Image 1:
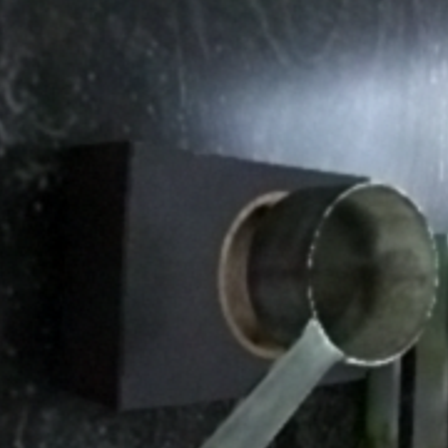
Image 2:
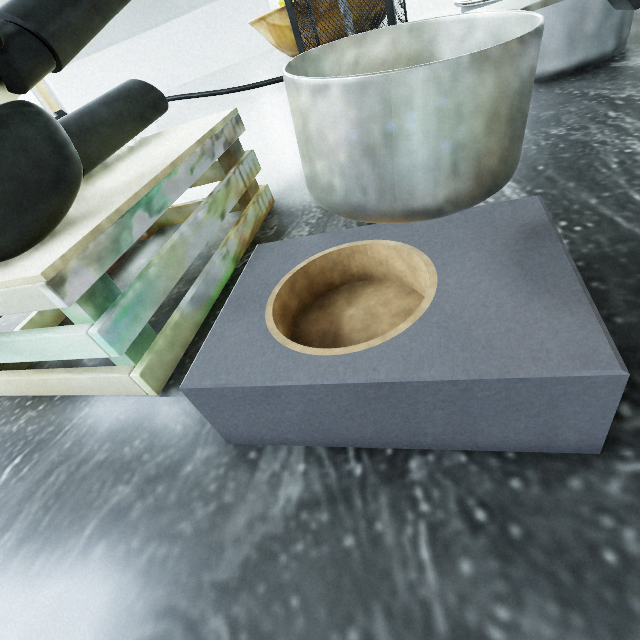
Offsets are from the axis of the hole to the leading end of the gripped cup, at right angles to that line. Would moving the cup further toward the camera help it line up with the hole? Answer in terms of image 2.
No
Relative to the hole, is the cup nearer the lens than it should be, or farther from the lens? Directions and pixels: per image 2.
Nearer
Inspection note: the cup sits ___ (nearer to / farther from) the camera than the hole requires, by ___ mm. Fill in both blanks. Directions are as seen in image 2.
Nearer to, 7 mm
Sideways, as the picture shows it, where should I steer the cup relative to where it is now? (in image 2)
Further left
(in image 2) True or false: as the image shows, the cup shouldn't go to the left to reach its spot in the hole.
False
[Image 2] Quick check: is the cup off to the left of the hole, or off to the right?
It's off to the right.
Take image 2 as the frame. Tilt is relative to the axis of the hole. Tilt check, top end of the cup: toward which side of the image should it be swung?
Left
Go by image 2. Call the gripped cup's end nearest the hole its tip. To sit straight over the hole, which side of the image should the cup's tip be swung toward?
Right
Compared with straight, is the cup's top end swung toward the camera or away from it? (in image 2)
The top end is swung toward the camera.
